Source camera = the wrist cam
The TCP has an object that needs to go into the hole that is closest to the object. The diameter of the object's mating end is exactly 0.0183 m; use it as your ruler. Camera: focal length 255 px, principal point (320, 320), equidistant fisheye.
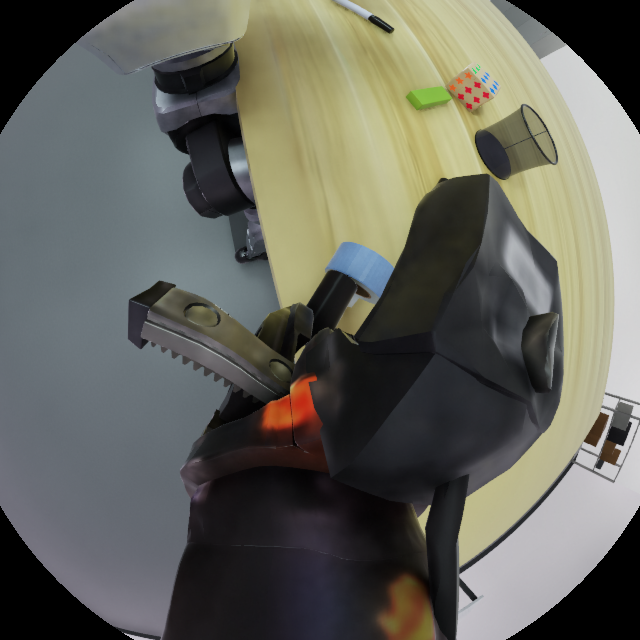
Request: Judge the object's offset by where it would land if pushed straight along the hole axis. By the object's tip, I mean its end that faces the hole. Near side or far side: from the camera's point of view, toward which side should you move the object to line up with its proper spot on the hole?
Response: Far side

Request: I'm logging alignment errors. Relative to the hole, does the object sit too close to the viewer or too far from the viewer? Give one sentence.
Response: It sits too close to the viewer.

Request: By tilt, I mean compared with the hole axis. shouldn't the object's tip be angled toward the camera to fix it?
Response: yes

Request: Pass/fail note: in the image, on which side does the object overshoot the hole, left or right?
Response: Left

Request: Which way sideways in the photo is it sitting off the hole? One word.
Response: left

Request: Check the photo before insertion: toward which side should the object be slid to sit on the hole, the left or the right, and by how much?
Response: The right, 7 mm
